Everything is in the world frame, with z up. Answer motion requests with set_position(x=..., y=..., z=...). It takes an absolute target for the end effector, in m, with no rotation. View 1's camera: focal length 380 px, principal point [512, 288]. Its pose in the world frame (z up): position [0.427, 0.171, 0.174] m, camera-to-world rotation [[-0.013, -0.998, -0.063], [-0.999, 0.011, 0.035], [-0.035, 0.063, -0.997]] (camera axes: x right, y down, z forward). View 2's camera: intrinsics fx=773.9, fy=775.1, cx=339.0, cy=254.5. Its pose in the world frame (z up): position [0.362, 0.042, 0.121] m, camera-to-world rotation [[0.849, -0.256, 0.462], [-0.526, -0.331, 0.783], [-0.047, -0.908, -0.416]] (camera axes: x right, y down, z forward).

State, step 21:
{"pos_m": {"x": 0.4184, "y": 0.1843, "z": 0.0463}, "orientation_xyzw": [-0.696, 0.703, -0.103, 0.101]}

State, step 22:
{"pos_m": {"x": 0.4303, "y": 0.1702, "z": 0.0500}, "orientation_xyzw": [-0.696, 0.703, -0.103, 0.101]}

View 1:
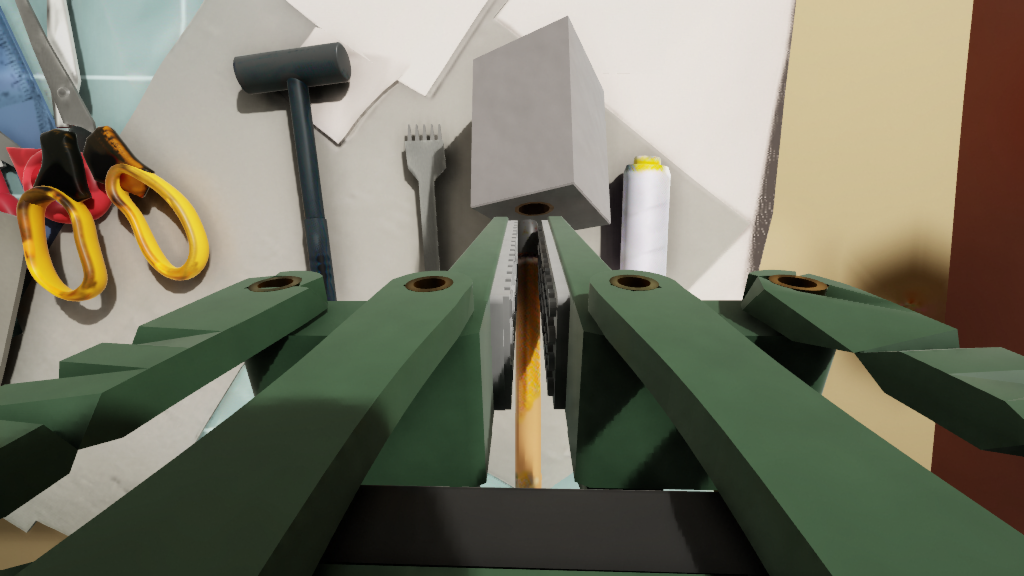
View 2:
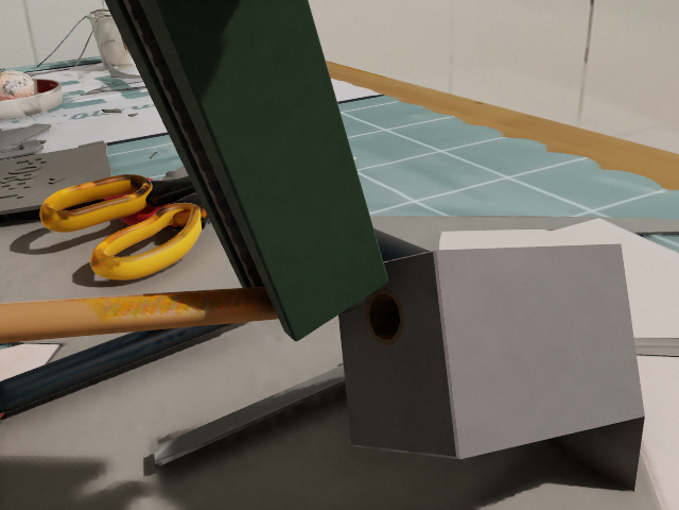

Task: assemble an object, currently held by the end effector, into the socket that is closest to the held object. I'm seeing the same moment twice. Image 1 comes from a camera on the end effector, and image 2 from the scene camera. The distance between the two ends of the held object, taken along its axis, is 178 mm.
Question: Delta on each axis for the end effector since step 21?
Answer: {"x": 0.0119, "y": -0.0141, "z": 0.0037}
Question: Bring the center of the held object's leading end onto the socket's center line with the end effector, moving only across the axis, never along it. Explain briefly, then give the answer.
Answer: Now at {"x": 0.4303, "y": 0.1702, "z": 0.0500}
Move by {"x": -0.0011, "y": -0.0024, "z": -0.0043}
x: 0.4303 - 0.0011 = 0.4292
y: 0.1702 - 0.0024 = 0.1678
z: 0.0500 - 0.0043 = 0.0457
=> set_position(x=0.4292, y=0.1678, z=0.0457)
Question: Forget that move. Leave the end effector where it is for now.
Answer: set_position(x=0.4303, y=0.1702, z=0.0500)
